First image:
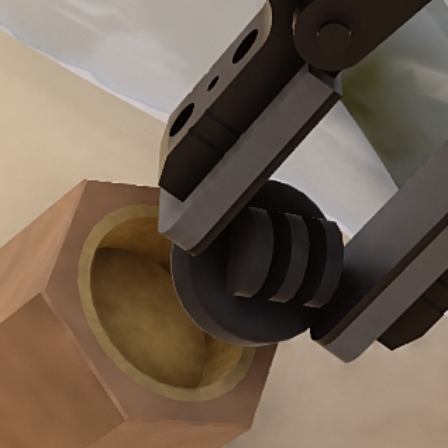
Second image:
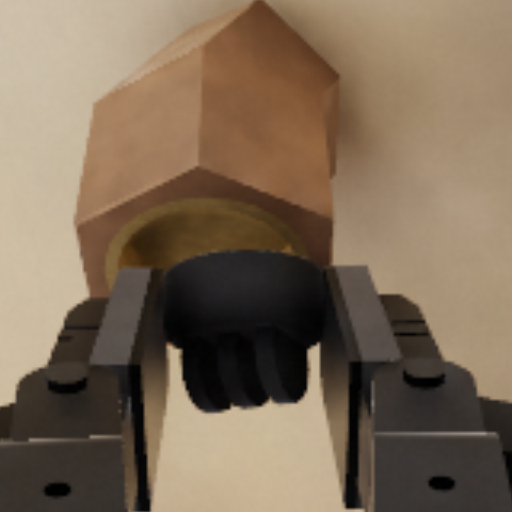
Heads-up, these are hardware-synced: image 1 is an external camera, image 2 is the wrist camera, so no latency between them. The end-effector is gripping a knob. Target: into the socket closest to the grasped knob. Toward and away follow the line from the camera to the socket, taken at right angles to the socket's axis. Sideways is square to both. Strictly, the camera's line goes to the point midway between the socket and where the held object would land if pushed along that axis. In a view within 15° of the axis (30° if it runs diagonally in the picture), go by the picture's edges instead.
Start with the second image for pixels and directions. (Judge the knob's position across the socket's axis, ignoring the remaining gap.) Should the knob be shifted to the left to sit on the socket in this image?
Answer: Yes
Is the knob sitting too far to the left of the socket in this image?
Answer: No
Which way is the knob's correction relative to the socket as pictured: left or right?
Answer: Left
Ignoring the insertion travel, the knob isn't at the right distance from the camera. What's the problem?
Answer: It's too close to the camera.
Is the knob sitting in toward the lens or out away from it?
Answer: in
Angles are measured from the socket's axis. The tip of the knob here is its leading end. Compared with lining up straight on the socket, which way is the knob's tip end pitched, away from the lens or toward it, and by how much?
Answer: Toward the lens, 21.5°
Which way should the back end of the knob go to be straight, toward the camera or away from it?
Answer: Toward the camera, by 21.5°.
